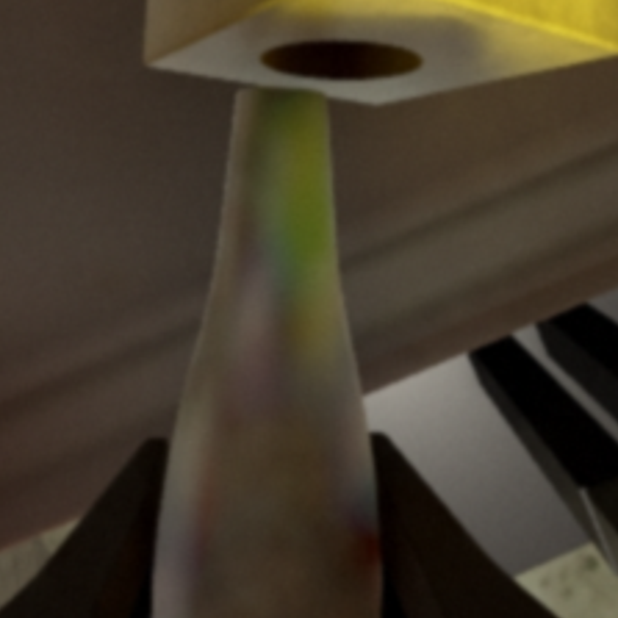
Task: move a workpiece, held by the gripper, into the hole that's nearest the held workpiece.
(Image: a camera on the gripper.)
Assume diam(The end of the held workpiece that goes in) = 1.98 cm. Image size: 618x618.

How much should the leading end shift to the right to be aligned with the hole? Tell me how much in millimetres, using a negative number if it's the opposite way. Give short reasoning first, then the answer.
Leading end at (282, 91), hole at (340, 62)
Gap along the axis ≈ 3.3 mm
Pushed straight in, it lands at (282, 67)
Its miss has a component of 57.7 px to the left
Scale that way ≈ 7.68 px/mm
Offset = 57.7 / 7.68 = 7.5 mm
Answer: 7.5
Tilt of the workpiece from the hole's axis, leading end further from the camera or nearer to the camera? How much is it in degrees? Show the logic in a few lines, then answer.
If it were straight, the workpiece would be seen about 78° from end-on
It's seen about 84° from end-on
Its back end leans 84 - 78 = 6° further from the camera, so its leading end points nearer to the camera
Answer: 6° nearer
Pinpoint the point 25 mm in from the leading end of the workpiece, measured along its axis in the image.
(276, 281)
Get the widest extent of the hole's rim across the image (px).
164
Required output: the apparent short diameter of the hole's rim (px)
40
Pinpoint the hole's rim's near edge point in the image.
(345, 40)
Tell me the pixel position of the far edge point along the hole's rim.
(337, 80)
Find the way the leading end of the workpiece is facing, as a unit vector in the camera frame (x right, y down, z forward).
[0.03, -1.00, 0.03]
